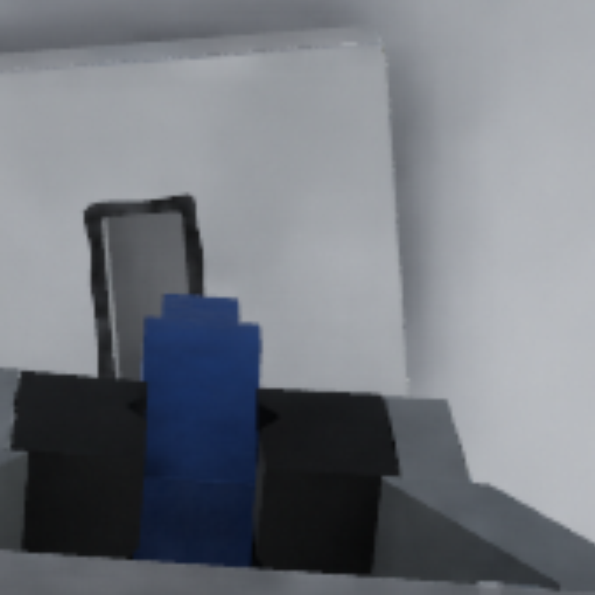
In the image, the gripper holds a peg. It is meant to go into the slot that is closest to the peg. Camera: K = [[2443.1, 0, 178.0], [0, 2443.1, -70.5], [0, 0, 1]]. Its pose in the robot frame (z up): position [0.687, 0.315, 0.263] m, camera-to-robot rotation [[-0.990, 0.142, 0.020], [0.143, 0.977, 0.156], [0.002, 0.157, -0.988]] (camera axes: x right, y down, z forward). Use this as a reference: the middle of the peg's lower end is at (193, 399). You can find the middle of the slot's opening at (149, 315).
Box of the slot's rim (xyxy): [101, 211, 198, 417]
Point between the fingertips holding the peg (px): (192, 464)
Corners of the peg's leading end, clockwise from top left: (163, 292), (239, 297), (222, 503), (148, 498)
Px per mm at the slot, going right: 10.8
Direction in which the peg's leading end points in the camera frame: [0.01, -0.22, 0.98]
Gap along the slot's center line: 25.3 mm
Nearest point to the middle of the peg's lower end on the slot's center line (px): (147, 411)
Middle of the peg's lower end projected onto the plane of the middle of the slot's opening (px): (190, 303)
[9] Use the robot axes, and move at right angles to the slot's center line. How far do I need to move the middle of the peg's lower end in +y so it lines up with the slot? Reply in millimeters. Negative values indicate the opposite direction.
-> 0.5
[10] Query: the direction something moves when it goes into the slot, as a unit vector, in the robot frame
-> [0.00, 0.00, -1.00]
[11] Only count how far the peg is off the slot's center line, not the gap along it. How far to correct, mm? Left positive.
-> 3.8 mm
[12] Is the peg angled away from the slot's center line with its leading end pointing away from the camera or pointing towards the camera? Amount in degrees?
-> 4° towards
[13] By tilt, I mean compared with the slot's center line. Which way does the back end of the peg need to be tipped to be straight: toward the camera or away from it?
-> The back end needs to be tipped toward the camera.
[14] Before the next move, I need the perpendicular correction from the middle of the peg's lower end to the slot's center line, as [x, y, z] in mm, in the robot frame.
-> [3.9, 0.5, 0.0]
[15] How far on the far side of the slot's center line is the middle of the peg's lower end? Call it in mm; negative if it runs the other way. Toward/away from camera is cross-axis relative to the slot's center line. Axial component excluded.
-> -1.1
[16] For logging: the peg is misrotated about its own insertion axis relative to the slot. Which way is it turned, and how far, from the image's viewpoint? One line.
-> clockwise 8 degrees
